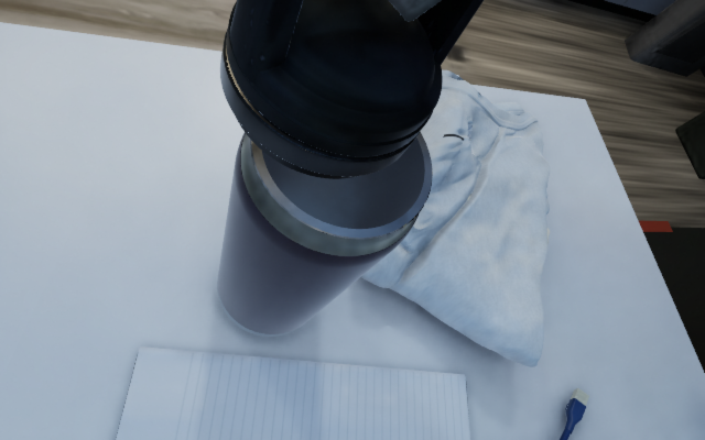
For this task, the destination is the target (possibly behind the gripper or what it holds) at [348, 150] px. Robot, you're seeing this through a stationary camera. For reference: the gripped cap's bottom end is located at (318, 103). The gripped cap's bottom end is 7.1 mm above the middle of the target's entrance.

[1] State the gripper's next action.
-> Tilt the gripped cap's rear end 2° left and 3° to the near side, pivoting on its bottom. Shift the gripped cap 18.7 mm right and 8.8 mm to the near side. Then slide it straight in.
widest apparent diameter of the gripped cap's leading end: 179 px
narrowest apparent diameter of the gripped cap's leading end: 127 px
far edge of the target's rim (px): (372, 93)
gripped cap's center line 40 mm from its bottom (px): (356, 22)
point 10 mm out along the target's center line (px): (356, 136)
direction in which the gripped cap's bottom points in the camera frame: [-0.37, 0.42, 0.83]
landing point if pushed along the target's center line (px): (314, 114)
